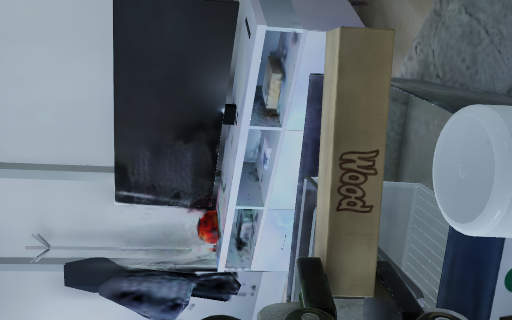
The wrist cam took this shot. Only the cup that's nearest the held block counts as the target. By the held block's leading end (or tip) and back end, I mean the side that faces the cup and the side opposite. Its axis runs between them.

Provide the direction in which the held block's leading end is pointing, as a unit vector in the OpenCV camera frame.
[1.00, 0.03, 0.03]

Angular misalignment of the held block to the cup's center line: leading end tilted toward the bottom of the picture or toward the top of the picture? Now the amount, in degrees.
Up, 1°

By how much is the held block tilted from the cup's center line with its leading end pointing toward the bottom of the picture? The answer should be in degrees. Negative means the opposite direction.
-1

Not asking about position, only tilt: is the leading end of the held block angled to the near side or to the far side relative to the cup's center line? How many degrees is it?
Near side, 9°

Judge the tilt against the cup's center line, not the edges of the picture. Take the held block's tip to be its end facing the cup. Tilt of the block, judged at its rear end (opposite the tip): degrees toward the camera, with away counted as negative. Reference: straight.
-9°

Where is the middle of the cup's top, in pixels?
[461, 169]

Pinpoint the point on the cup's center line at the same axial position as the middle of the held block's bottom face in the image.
[352, 164]

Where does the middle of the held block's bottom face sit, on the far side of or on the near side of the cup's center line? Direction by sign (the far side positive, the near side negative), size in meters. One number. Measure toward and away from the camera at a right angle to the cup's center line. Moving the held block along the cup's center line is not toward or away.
-0.0175

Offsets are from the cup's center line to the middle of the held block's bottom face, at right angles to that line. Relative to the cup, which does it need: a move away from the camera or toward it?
away

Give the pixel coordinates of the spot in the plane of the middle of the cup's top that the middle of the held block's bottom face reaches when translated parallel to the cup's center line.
[493, 166]

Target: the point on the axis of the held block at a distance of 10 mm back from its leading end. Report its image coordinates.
[340, 160]

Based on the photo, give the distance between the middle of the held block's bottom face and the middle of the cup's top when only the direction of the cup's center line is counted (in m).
0.0389 m

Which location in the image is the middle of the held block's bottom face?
[374, 161]
